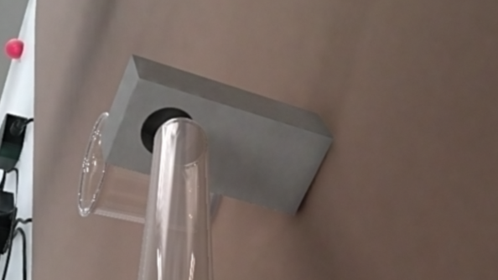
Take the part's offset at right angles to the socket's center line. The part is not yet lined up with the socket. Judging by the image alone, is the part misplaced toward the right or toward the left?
Toward the right
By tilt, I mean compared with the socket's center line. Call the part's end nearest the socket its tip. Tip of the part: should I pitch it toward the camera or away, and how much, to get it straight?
Toward, 9°
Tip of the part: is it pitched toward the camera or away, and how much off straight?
Away, 9°
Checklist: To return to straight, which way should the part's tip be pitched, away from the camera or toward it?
The tip should be pitched 9° toward the camera.
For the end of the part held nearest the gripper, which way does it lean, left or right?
left
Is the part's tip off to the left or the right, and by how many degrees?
The right, 7°
